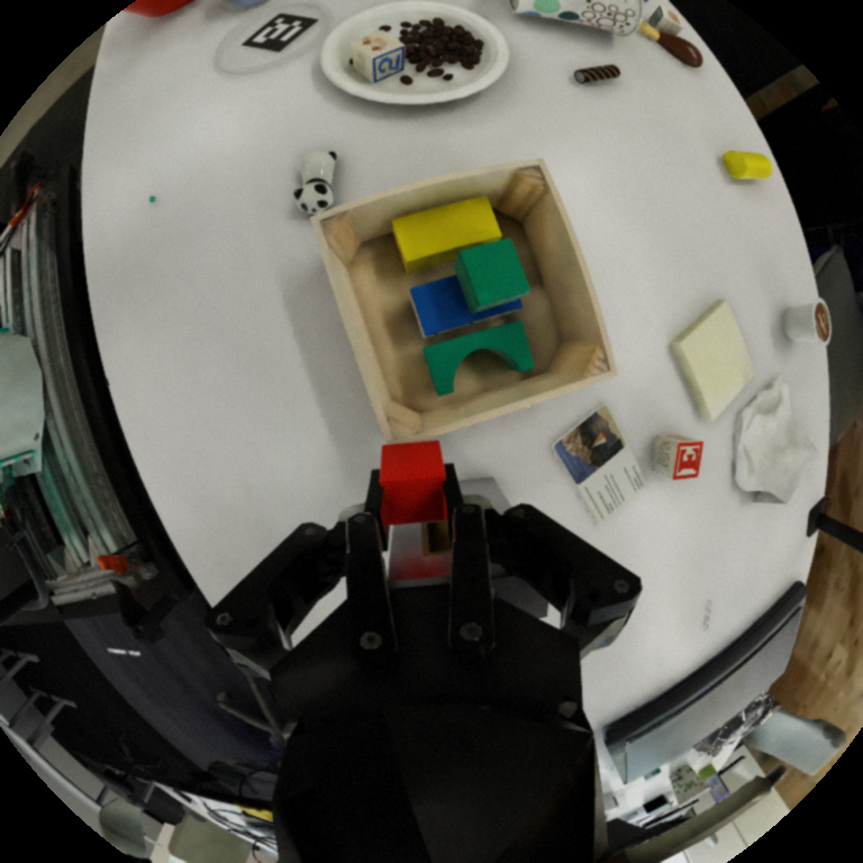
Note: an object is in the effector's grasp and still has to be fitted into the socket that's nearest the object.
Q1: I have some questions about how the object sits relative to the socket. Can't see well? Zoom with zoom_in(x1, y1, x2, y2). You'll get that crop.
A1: zoom_in(300, 390, 520, 610)
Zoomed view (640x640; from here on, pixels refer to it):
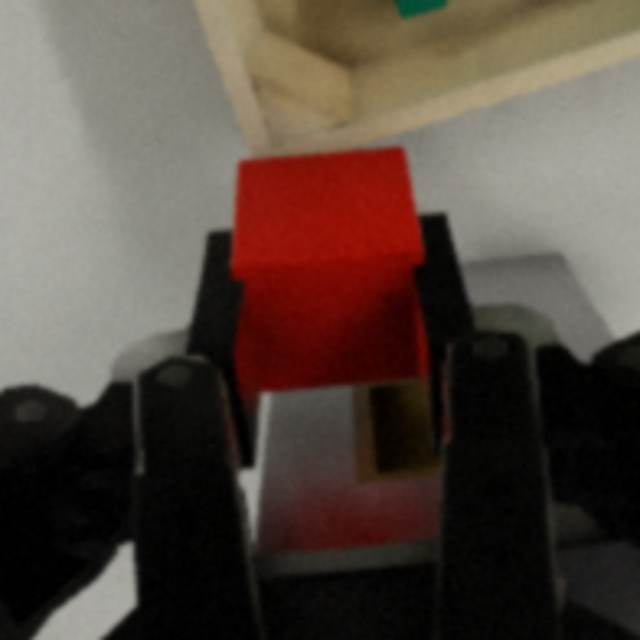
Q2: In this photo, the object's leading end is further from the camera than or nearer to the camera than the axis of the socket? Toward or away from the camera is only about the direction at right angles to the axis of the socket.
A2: further
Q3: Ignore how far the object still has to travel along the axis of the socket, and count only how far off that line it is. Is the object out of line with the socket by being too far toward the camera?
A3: No
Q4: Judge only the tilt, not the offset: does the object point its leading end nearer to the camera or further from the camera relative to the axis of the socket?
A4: further
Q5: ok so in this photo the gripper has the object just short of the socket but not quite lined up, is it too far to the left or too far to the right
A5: too far to the left
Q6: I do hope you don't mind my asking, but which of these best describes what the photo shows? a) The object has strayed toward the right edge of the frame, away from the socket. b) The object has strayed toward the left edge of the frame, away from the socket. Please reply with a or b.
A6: b
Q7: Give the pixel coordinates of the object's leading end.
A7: x=337, y=329
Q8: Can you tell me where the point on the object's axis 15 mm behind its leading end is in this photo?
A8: x=330, y=263
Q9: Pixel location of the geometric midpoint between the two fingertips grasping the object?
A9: x=331, y=272
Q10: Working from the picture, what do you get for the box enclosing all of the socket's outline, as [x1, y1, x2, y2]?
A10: [366, 368, 562, 473]
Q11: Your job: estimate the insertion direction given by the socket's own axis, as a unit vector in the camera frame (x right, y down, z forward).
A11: [0.09, 0.97, 0.20]
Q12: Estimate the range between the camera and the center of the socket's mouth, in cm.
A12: 18.3 cm
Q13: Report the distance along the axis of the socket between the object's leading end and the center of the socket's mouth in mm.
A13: 13.9 mm
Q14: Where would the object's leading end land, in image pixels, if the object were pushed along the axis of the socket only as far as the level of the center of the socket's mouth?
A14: x=345, y=398
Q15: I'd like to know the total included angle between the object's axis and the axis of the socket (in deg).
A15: 19°
